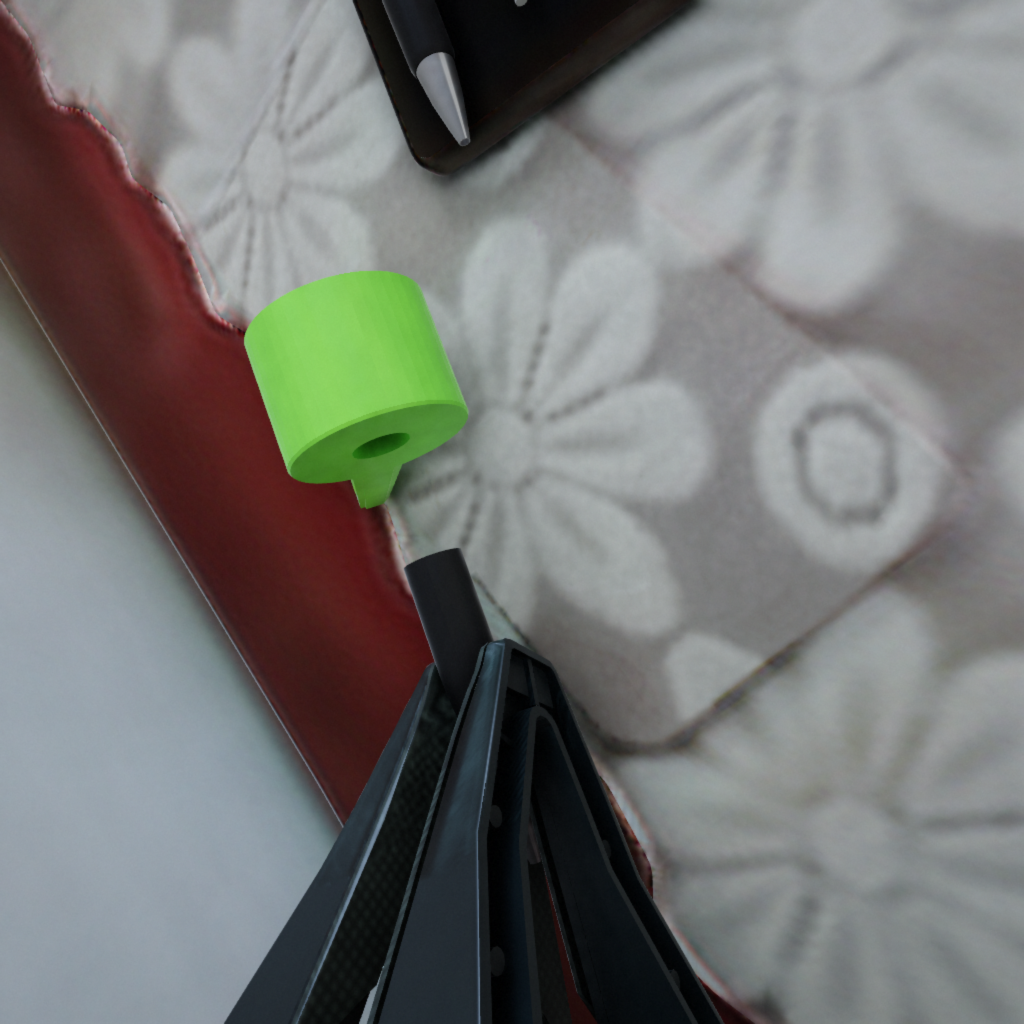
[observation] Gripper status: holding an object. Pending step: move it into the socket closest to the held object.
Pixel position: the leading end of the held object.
(432, 559)

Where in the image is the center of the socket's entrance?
(381, 446)

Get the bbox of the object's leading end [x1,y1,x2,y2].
[403, 548, 461, 570]

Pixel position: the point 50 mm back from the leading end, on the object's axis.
(536, 857)

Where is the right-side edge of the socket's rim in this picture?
(410, 436)

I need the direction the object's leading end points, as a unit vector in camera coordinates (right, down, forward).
[-0.34, -0.92, 0.18]

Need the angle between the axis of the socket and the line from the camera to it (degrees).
73.1°

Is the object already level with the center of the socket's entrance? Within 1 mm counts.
No

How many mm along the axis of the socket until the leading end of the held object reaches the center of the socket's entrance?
24 mm

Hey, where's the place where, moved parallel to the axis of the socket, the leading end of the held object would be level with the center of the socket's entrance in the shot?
(384, 428)

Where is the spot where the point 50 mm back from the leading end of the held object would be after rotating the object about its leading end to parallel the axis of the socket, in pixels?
(541, 853)

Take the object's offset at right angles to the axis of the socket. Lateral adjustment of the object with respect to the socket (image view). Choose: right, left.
Left

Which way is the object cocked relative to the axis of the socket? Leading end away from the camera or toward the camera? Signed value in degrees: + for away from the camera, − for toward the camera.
1.4

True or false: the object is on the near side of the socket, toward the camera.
True

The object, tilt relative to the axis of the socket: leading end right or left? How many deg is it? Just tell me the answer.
Right, 1.0°

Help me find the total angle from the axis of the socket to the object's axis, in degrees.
1.7°
